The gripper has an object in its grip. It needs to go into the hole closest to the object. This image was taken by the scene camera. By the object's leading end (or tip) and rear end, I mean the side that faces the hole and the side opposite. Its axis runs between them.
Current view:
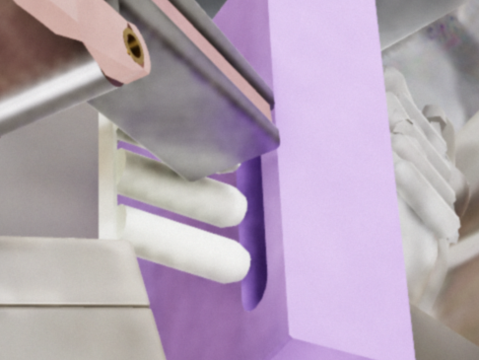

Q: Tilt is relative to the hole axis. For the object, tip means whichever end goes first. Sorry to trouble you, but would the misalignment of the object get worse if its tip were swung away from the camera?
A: Yes
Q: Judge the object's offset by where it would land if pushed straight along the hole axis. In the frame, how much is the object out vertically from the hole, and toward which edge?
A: 3 mm, toward the top edge
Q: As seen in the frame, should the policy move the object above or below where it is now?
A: Below
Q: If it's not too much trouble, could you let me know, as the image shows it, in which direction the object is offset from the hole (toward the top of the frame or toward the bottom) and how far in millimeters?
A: Toward the top of the frame, 3 mm
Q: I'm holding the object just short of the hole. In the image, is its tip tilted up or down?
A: Down
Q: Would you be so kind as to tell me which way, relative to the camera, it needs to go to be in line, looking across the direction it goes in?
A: Toward the camera
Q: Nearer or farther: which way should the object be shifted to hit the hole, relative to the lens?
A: Nearer
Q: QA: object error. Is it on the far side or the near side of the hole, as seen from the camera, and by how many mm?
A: Far side, 1 mm
